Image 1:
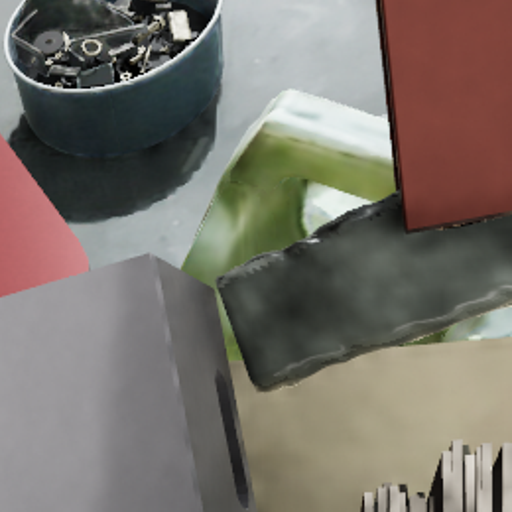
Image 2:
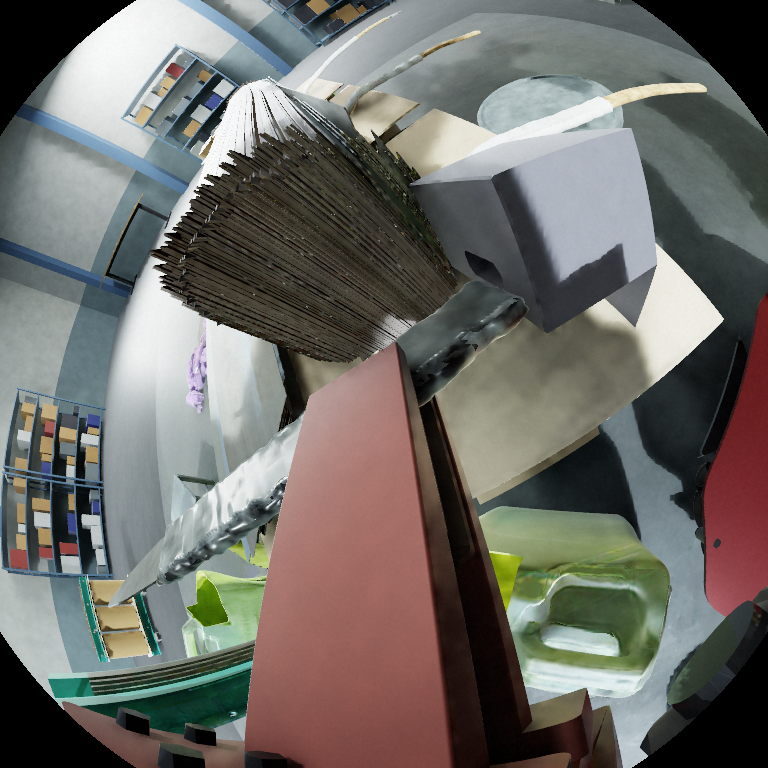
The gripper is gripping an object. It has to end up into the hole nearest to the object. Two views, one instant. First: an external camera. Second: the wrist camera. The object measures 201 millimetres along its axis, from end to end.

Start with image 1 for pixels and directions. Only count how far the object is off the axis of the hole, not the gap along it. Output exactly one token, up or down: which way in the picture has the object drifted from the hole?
up

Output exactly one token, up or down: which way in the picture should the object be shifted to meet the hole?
down

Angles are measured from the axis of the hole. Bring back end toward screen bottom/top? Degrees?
Toward screen bottom, 9°

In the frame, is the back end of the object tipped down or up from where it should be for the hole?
up

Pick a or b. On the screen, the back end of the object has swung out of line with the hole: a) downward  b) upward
b

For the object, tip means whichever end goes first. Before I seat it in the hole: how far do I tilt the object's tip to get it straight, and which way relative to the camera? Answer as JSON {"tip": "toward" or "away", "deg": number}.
{"tip": "away", "deg": 5}

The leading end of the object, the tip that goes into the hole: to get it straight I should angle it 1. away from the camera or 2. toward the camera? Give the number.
1

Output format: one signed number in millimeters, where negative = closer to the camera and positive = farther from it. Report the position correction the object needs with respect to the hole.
-1.8

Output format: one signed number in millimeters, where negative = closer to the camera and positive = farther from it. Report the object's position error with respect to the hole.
1.8
